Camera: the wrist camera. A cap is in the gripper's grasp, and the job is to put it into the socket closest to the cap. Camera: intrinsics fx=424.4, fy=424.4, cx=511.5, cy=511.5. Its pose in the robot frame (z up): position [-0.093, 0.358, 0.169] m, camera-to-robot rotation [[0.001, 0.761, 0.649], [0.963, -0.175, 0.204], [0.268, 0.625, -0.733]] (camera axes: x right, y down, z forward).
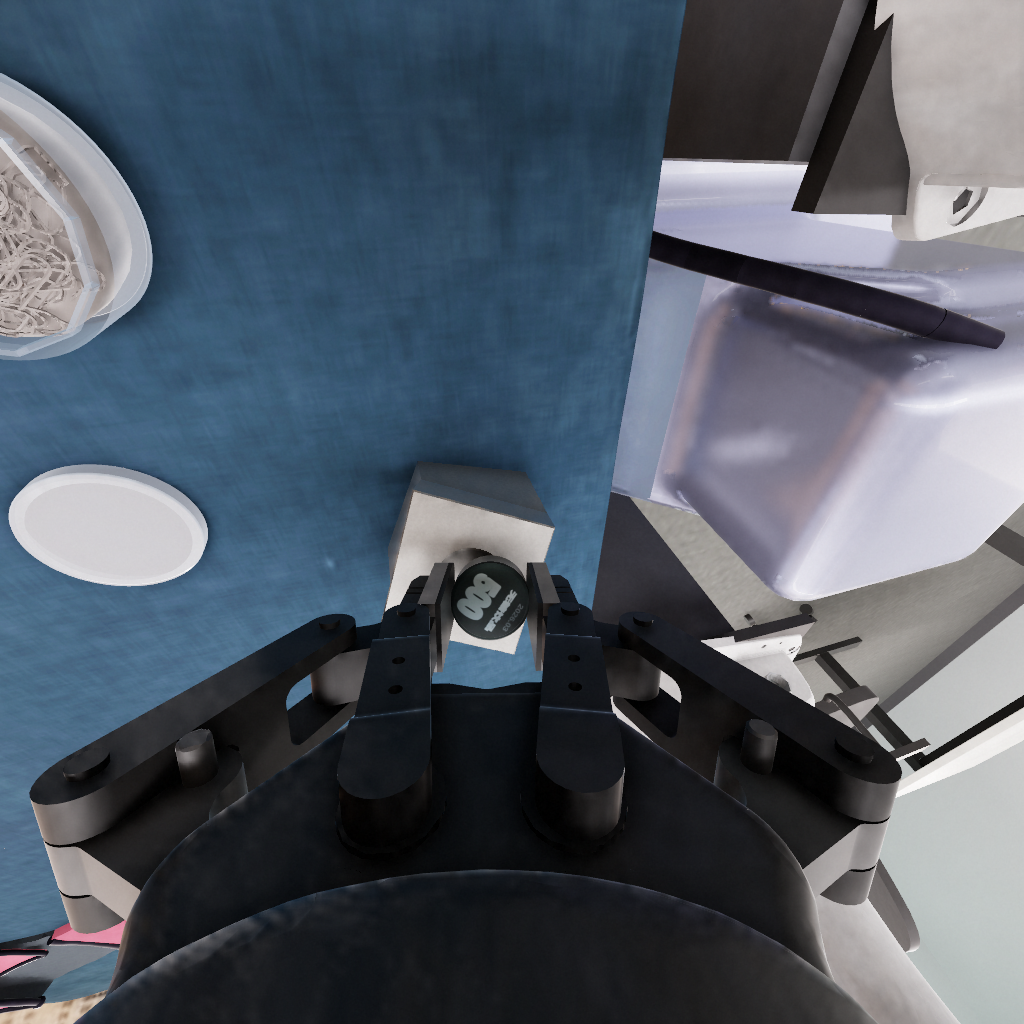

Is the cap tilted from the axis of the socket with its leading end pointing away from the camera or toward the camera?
Away
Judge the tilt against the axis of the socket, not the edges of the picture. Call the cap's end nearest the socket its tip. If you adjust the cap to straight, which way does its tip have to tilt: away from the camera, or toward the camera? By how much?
Toward the camera, 11 degrees
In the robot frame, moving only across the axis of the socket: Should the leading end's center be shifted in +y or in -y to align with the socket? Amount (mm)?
-y, 8 mm
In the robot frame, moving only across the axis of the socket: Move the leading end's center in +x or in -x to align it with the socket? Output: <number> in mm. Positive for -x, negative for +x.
0
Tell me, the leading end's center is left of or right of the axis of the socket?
Right
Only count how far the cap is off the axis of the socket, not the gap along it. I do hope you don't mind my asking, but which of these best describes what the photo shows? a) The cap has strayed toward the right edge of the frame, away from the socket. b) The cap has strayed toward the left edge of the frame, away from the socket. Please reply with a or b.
a
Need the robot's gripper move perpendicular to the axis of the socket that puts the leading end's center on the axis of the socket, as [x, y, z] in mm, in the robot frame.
[-0.2, -7.6, -1.6]
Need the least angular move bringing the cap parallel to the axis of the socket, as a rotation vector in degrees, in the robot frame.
[-1, 11, 2]
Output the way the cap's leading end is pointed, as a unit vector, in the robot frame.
[0.61, 0.17, -0.77]
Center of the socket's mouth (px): [471, 582]
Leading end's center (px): [490, 591]
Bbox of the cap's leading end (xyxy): [454, 555, 527, 627]
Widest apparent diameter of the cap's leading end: 73 px
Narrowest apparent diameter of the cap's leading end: 71 px
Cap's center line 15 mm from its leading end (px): [490, 601]
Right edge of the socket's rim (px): [506, 582]
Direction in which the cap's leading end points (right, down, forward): [-0.04, -0.05, 1.00]
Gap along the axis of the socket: 9 mm
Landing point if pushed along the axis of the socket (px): [490, 581]
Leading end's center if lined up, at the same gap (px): [470, 592]
